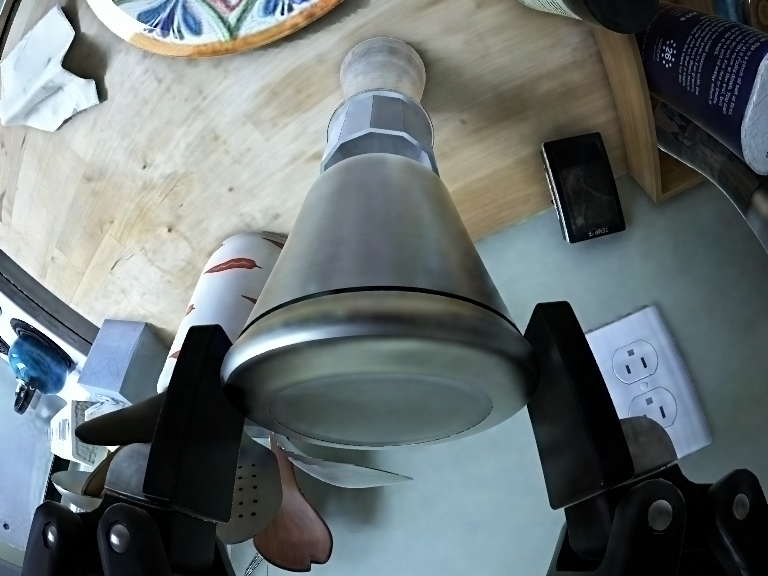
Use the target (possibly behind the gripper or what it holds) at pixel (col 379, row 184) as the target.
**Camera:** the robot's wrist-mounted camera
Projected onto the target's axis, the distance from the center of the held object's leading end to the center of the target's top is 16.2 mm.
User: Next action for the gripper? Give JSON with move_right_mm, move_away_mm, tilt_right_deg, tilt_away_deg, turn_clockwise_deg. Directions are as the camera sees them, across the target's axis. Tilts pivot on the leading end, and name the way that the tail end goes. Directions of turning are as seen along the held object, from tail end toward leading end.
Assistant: {"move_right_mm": -0.1, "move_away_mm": -3.6, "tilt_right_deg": -1, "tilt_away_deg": -1, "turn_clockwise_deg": 0}
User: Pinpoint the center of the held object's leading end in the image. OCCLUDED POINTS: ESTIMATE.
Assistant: (378, 220)
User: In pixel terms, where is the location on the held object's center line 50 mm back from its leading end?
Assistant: (380, 364)
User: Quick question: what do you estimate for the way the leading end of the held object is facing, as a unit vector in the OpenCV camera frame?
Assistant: [-0.02, -0.76, 0.65]
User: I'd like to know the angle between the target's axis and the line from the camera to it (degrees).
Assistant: 31°
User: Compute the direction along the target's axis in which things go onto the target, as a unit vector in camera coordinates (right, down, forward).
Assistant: [0.00, -0.75, 0.67]
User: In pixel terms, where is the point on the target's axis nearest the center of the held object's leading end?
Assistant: (378, 210)
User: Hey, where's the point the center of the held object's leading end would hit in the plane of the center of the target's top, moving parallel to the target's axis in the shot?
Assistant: (379, 192)
